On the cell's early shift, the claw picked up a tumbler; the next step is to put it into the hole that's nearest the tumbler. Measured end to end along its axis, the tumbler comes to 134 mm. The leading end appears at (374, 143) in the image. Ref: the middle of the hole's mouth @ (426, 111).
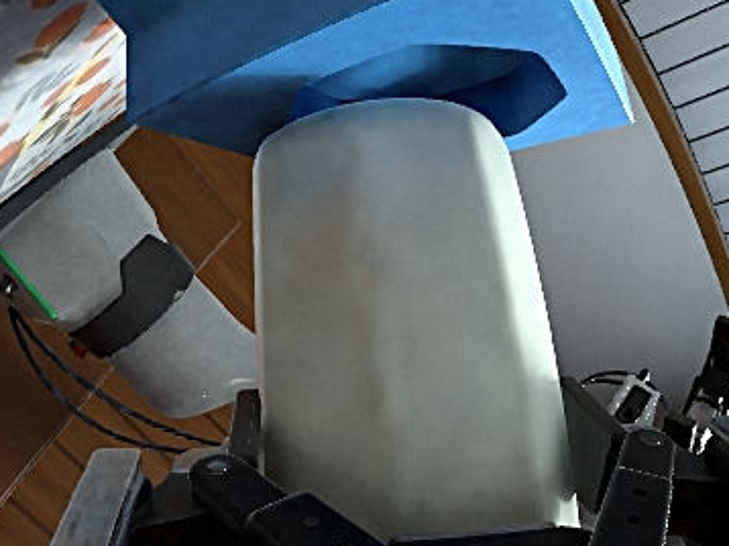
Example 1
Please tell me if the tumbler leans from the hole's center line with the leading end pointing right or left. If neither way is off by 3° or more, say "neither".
neither
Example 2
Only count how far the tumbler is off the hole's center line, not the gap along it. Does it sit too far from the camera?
Yes.
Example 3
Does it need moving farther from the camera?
No.
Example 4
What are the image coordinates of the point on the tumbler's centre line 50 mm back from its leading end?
(398, 328)
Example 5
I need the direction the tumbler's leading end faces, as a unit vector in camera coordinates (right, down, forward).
[-0.10, -0.99, 0.07]
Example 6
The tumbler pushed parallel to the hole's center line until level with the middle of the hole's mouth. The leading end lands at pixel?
(373, 134)
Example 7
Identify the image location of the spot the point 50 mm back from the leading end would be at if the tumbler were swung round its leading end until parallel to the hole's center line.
(396, 328)
